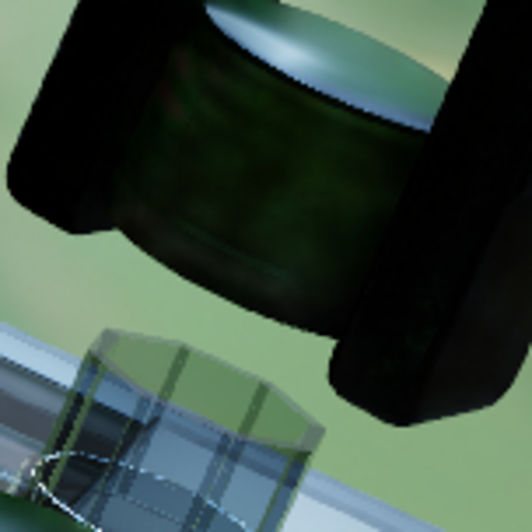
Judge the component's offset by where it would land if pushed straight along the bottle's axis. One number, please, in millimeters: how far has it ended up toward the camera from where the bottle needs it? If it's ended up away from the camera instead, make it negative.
+2.0 mm
